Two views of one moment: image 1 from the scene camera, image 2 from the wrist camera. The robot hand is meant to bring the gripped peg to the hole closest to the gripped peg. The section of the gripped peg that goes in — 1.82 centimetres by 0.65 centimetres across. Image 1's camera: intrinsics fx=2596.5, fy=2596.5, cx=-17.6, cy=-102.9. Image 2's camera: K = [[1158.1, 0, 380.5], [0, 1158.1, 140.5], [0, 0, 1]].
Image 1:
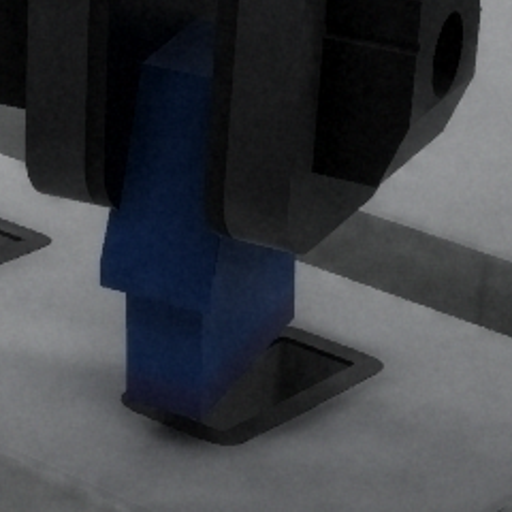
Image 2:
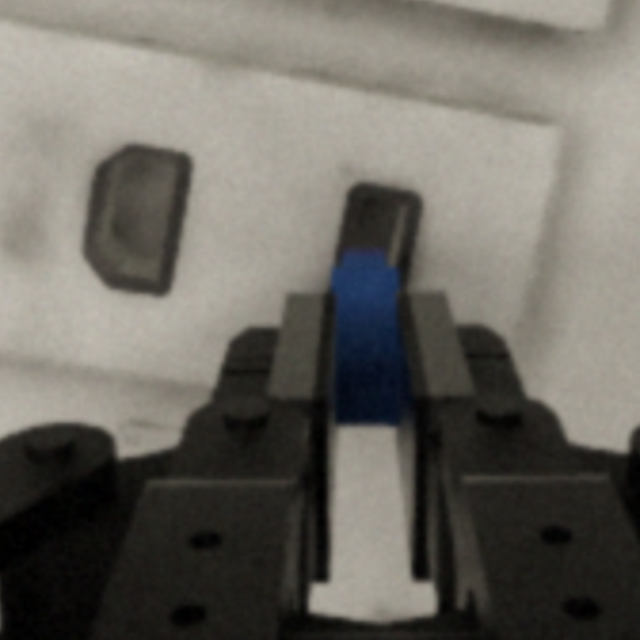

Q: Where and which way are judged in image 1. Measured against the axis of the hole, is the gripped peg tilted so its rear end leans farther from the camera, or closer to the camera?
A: closer
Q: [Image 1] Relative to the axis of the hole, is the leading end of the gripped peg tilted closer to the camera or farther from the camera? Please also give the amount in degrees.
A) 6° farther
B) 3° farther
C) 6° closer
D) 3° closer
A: A
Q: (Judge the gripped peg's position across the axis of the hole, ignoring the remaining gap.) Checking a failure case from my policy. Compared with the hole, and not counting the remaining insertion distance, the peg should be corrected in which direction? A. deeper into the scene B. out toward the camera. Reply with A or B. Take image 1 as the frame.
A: A
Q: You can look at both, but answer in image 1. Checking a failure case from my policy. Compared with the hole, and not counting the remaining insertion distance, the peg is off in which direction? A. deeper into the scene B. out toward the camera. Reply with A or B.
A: B
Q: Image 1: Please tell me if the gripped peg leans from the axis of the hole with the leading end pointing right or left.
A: right
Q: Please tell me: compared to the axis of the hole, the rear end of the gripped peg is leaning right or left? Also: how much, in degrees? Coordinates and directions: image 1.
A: 4° left
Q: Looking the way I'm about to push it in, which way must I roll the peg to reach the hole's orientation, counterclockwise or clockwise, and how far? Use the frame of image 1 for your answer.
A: Clockwise, 11°.
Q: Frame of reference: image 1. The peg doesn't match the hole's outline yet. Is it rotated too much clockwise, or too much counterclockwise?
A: It's rotated too much counterclockwise.
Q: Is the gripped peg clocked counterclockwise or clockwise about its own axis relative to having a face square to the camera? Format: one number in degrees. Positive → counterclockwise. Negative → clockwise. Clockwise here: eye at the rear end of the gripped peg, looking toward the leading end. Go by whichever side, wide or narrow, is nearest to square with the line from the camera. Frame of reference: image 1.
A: -24
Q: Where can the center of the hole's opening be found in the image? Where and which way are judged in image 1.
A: (254, 381)
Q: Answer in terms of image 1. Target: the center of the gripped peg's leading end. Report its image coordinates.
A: (212, 357)
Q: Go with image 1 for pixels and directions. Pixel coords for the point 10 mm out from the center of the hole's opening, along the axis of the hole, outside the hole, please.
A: (266, 267)
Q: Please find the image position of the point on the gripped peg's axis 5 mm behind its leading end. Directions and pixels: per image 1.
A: (213, 301)
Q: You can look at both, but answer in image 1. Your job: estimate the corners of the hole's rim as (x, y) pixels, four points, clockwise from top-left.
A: (146, 400), (283, 334), (357, 363), (223, 432)
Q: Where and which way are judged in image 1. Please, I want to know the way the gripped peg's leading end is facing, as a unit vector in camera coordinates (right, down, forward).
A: [0.02, 0.94, 0.34]
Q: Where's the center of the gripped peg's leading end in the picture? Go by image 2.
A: (363, 303)
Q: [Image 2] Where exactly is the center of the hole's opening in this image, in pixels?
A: (372, 260)
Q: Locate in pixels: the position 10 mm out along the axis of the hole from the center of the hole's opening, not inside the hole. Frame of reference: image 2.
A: (376, 280)
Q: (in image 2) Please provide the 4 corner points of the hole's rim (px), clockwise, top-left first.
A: (361, 196), (409, 205), (384, 323), (337, 315)
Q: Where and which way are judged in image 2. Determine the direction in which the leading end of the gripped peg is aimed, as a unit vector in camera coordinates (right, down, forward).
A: [-0.03, -0.31, 0.95]
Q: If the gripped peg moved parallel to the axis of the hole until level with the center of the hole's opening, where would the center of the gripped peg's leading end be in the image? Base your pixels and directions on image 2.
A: (362, 295)
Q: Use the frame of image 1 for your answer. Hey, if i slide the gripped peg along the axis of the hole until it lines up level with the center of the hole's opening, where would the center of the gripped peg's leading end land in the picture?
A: (208, 400)
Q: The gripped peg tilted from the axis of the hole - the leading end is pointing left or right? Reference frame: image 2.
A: right
